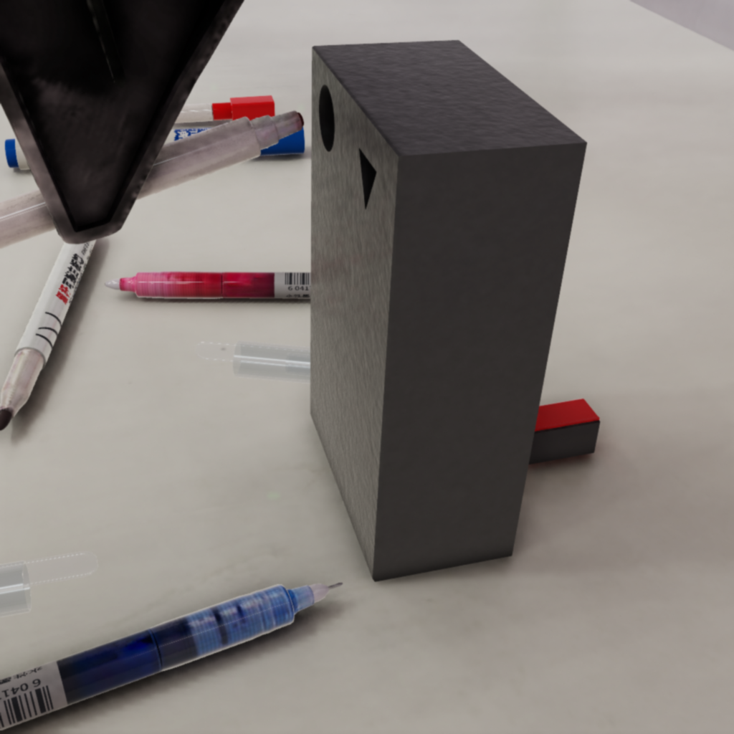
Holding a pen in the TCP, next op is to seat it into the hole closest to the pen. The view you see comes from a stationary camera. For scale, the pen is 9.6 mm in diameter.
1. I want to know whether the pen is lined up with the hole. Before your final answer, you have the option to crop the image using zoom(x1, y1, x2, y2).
zoom(170, 0, 410, 240)
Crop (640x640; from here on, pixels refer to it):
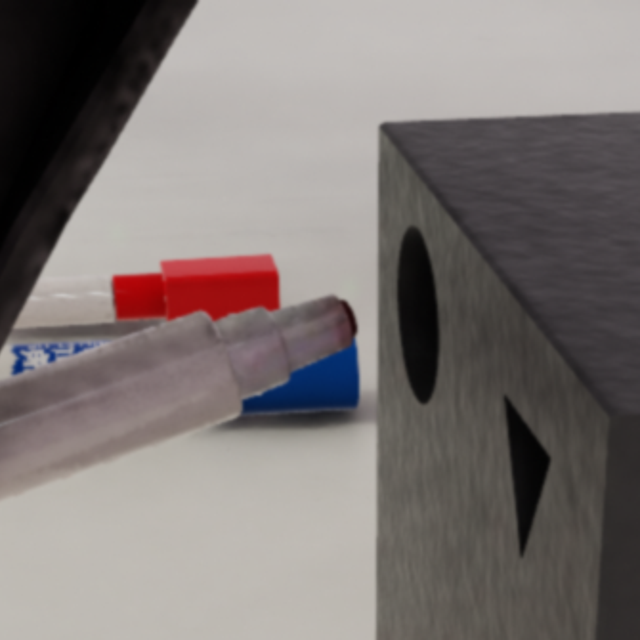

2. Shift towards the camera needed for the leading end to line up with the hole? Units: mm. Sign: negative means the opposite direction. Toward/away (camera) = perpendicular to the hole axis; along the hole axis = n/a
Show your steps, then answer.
Leading end at (353, 316), hole at (417, 315)
Gap along the axis ≈ 5.8 mm
Pushed straight in, it lands at (416, 312)
Its miss has a component of 1.3 px further from the camera
Scale that way ≈ 2.56 px/mm
Offset = 1.3 / 2.56 = 0.5 mm
Final answer: 0.5

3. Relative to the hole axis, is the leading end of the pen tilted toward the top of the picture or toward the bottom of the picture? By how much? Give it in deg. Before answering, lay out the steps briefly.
Leading end at (353, 316)
30 mm back along its center line: (33, 429)
If it were straight, that would be at (10, 336)
The difference has a component of 93.7 px toward the bottom of the picture
At about 11.99 px/mm, that's 93.7 / 11.99 = 7.8 mm
Its rear end leans asin(7.8 / 30) = 15° that way, so its leading end points toward the top of the picture
Final answer: up, 15°

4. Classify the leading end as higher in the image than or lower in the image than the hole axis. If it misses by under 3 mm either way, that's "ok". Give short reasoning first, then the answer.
Leading end at (353, 316), hole at (417, 315)
Gap along the axis ≈ 5.8 mm
Pushed straight in, it lands at (416, 312)
Its miss has a component of 3.3 px toward the top of the picture
Scale that way ≈ 11.6 px/mm
Offset = 3.3 / 11.6 = 0.3 mm
Final answer: ok
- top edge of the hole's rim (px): (411, 225)
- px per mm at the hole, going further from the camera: 2.6
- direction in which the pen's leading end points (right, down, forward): [0.91, -0.38, 0.19]
